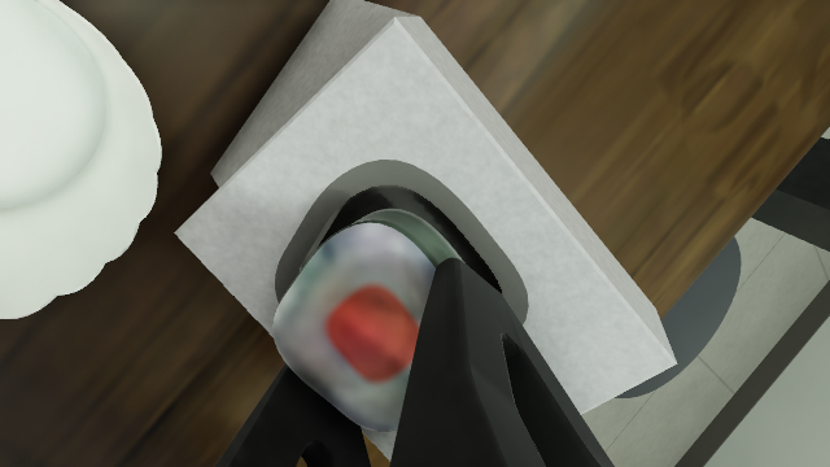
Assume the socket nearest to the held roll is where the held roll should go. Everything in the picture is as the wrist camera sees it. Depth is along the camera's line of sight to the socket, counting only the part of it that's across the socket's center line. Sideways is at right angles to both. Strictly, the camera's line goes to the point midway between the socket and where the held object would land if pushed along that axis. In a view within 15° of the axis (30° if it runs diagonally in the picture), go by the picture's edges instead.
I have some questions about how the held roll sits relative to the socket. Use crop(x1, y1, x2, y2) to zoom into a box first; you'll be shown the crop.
crop(220, 7, 680, 467)
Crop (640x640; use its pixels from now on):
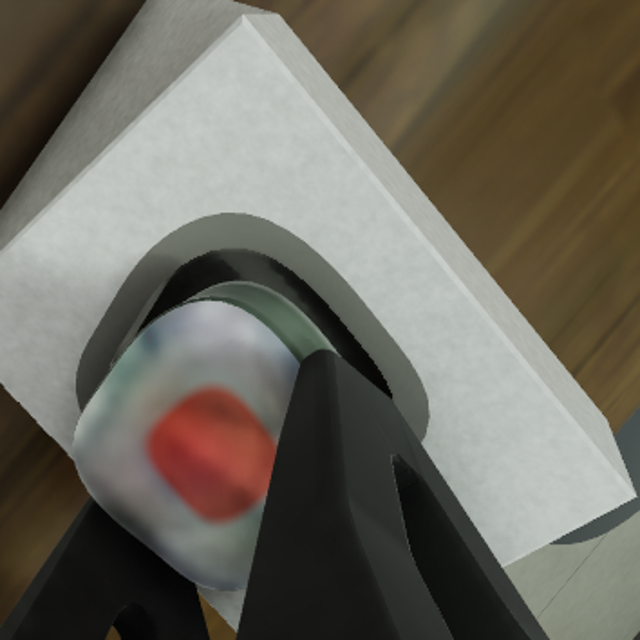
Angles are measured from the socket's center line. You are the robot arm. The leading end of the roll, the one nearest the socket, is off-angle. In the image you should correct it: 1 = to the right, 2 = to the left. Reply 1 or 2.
2
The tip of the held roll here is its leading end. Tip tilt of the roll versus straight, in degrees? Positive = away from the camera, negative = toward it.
+5°
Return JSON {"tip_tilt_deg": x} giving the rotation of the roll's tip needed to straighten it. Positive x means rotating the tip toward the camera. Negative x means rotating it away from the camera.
{"tip_tilt_deg": 5}
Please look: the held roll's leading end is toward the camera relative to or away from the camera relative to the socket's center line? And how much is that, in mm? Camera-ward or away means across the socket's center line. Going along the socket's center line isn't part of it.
away, 0.2 mm
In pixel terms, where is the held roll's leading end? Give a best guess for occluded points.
(247, 418)
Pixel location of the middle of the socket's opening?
(244, 392)
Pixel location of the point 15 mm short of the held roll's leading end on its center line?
(208, 460)
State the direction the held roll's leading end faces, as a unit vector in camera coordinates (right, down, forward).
[0.27, -0.21, 0.94]
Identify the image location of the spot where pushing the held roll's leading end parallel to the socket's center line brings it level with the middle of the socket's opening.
(256, 399)
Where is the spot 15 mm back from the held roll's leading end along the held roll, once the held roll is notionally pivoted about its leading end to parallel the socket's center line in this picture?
(218, 477)
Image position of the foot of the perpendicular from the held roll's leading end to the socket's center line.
(234, 410)
